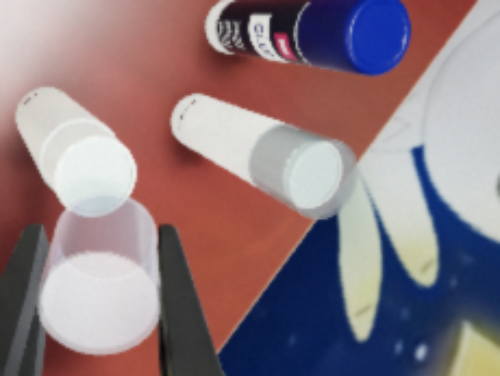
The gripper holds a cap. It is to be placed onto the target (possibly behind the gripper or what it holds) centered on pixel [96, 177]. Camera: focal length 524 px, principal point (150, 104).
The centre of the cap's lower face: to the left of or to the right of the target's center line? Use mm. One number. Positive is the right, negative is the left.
-1.2
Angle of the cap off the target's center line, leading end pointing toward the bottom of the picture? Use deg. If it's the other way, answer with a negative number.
-7
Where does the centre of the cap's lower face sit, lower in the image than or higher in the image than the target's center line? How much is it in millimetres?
Lower, 11.1 mm
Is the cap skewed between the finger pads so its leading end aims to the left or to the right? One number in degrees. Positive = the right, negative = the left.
0
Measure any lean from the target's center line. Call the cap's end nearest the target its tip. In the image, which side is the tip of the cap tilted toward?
Right
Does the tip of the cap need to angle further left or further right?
Further left
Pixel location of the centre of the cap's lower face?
(106, 238)
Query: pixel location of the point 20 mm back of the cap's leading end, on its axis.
(100, 290)
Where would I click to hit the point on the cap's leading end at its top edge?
(105, 191)
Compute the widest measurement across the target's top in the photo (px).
86 px
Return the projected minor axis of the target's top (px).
78 px
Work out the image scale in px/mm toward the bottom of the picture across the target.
3.6
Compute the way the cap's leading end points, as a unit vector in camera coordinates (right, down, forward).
[-0.02, -0.30, 0.95]
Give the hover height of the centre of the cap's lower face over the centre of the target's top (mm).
13.8 mm
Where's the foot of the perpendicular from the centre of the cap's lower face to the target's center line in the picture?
(110, 194)
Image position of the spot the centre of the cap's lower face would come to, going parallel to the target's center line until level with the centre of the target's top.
(92, 217)
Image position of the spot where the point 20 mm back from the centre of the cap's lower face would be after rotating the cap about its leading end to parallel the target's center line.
(131, 276)
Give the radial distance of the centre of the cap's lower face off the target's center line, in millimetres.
11.1 mm
